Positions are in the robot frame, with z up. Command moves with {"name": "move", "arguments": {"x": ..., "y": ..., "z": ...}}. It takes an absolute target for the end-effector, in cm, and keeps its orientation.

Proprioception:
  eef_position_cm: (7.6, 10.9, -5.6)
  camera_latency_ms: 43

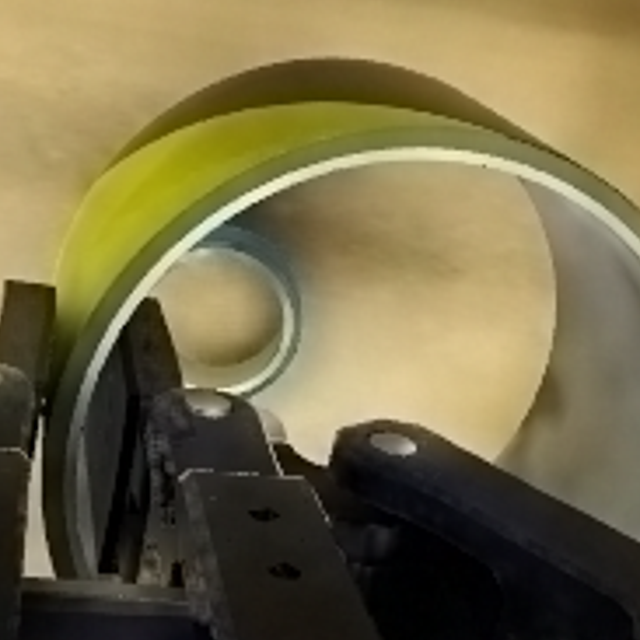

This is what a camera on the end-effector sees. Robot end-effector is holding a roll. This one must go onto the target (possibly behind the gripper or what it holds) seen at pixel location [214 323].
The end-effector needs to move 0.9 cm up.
{"name": "move", "arguments": {"x": 7.6, "y": 10.9, "z": -4.7}}
